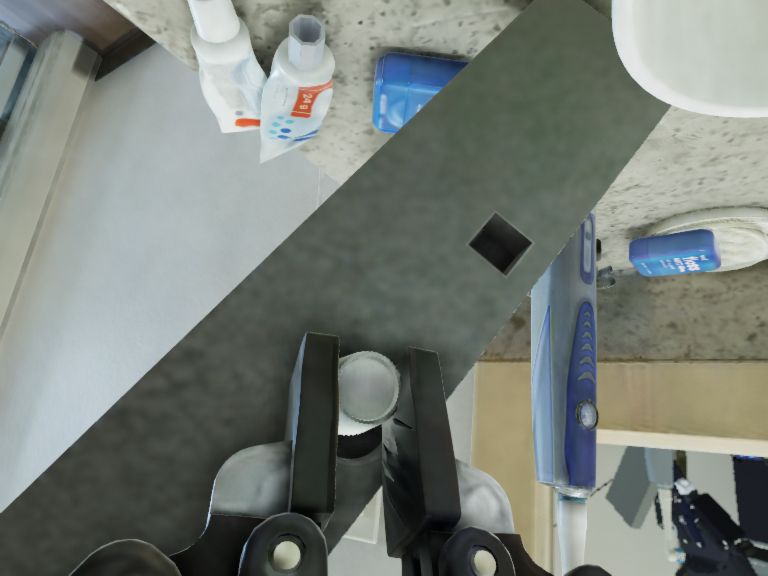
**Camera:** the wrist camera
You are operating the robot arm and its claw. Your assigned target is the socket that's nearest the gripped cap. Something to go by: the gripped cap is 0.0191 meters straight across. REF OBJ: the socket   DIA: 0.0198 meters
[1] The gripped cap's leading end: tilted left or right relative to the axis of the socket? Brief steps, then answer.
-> Leading end at (348, 395)
10 mm back along its center line: (357, 392)
If it were straight, that would be at (352, 392)
The difference has a component of 5.5 px right
At about 4.38 px/mm, that's 5.5 / 4.38 = 1.3 mm
Its rear end leans asin(1.3 / 10) = 7° that way, so its leading end points left
Answer: left

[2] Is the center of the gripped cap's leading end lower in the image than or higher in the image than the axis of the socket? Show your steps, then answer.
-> Leading end at (348, 395), socket at (356, 418)
Gap along the axis ≈ 1.2 mm
Pushed straight in, it lands at (348, 395)
Its miss has a component of 22.8 px up in the image
Scale that way ≈ 4.15 px/mm
Offset = 22.8 / 4.15 = 5.5 mm
Answer: higher
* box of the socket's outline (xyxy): [315, 378, 395, 461]
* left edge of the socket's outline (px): (315, 418)
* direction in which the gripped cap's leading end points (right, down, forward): [-0.28, 0.27, 0.92]
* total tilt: 7°
